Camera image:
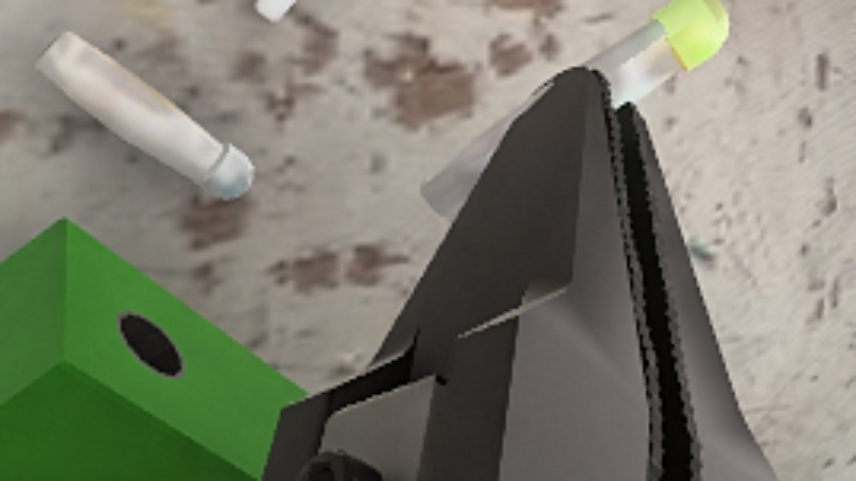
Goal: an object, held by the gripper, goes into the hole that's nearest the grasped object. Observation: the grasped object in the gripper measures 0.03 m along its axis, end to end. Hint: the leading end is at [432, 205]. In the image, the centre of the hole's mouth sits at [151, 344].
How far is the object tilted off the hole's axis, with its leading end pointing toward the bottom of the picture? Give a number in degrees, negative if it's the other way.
-0.9

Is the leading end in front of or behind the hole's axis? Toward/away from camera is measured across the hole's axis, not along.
Behind

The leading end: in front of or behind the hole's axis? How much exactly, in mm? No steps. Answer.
Behind, 2.6 mm

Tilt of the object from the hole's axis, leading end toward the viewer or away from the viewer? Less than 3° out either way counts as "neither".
neither

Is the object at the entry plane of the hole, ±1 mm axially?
No
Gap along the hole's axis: 26.6 mm
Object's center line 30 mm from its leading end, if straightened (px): [717, 1]
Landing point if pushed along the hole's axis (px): [192, 377]
